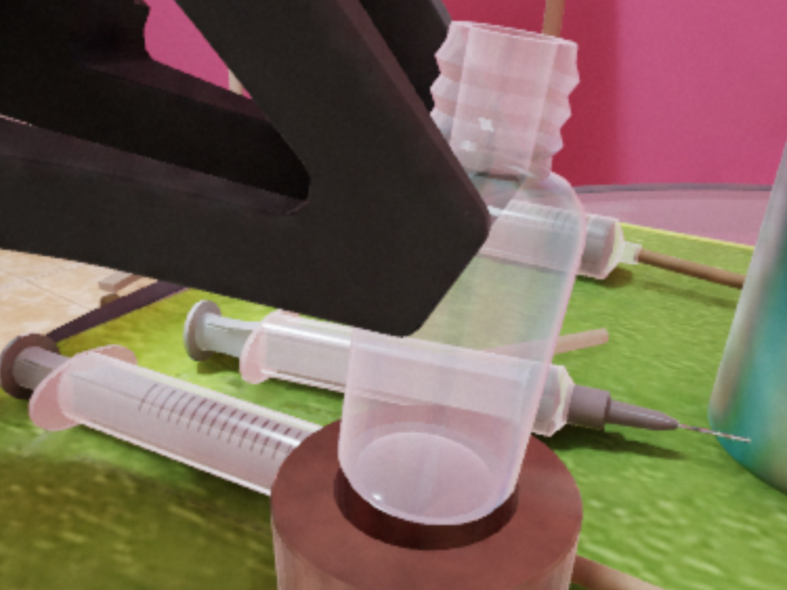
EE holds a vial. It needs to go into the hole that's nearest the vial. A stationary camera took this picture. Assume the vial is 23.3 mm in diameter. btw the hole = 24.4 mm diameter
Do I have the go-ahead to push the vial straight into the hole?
Not yet. Swing the vial's tail end 7 degrees left, pivoting on its lower end. Shift the vial 1 mm towards the camera. Then push it straight in.
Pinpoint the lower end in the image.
(425, 471)
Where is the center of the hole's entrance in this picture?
(426, 485)
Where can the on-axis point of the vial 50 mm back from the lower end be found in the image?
(509, 54)
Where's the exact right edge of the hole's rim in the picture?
(519, 489)
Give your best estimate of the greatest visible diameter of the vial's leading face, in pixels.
172 px
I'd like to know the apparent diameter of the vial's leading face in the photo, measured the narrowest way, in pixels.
104 px
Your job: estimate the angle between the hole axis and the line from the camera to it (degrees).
52 degrees
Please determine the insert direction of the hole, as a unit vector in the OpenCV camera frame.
[-0.03, 0.85, 0.52]
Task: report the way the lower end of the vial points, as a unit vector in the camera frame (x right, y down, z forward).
[-0.15, 0.84, 0.52]
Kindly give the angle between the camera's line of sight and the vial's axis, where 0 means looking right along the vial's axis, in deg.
53 degrees
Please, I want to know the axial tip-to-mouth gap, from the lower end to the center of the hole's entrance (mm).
2 mm
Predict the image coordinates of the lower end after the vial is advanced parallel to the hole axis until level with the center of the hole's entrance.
(424, 481)
